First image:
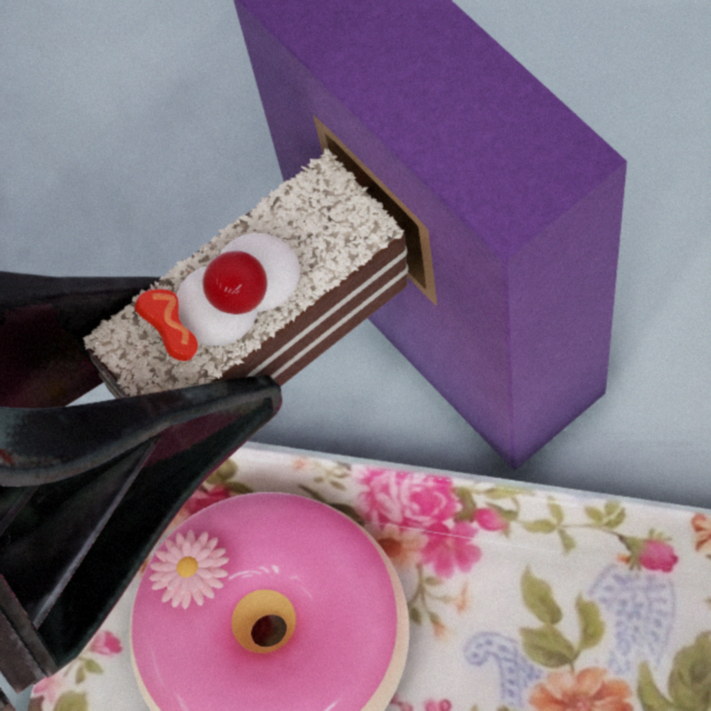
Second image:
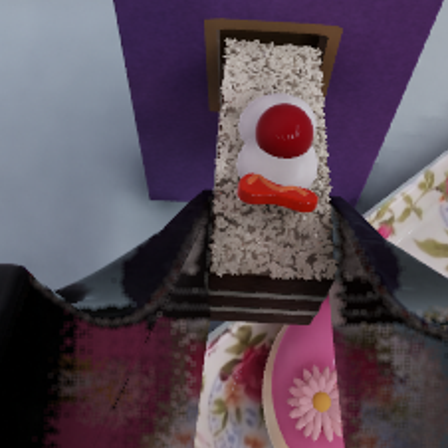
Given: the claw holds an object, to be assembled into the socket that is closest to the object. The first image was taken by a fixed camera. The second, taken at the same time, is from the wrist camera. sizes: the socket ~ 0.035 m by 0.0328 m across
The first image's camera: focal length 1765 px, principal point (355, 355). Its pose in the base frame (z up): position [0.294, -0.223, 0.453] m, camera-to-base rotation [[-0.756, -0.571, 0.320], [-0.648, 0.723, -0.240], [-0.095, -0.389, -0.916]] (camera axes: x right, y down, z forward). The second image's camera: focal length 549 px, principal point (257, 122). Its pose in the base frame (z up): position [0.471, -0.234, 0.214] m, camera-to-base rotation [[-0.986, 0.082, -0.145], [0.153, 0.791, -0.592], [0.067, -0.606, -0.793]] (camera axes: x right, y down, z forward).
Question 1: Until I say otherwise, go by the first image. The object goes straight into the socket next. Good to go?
Not yet. Turn the object 2.9 degrees counterclockwise, as seen from its back end. Then guide it straight in.
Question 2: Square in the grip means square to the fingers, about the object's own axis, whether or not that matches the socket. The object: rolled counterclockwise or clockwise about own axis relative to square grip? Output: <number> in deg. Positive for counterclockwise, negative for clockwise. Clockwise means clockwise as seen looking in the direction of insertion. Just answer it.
-6.5
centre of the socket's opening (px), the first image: (377, 213)
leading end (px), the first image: (371, 215)
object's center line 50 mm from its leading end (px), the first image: (204, 345)
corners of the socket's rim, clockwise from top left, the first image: (324, 131), (418, 224), (427, 291), (340, 203)
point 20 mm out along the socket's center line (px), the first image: (311, 265)
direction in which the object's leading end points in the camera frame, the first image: [0.77, -0.61, 0.20]
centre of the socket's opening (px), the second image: (268, 72)
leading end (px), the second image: (266, 75)
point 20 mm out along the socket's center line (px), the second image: (268, 122)
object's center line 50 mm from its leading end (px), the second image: (266, 216)
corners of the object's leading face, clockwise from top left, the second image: (224, 34), (321, 44), (302, 110), (218, 103)
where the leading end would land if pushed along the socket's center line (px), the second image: (266, 72)
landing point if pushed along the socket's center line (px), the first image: (375, 212)
